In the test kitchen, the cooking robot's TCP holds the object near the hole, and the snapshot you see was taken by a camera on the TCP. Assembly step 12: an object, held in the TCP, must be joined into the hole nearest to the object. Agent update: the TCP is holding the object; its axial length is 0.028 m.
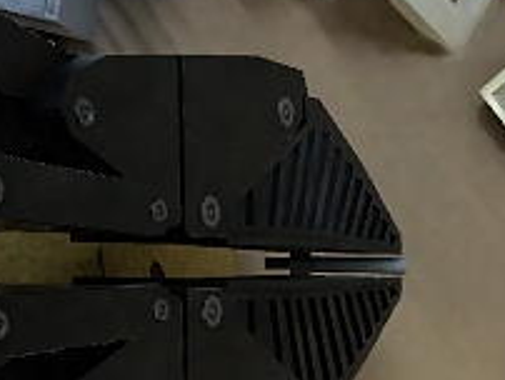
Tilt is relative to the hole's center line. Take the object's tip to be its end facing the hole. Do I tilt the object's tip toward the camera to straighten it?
No.
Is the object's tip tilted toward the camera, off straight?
Yes.
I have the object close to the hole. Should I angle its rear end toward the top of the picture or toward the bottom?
Top
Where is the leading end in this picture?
[265, 263]
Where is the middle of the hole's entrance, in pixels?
[159, 281]
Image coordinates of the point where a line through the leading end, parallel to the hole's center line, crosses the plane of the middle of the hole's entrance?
[152, 279]
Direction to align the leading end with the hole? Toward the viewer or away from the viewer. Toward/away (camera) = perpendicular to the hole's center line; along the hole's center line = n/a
away
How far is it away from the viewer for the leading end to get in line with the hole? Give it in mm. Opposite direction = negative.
4
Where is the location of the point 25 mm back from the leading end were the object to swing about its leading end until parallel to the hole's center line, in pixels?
[388, 244]
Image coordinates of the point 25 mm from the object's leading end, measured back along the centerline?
[390, 266]
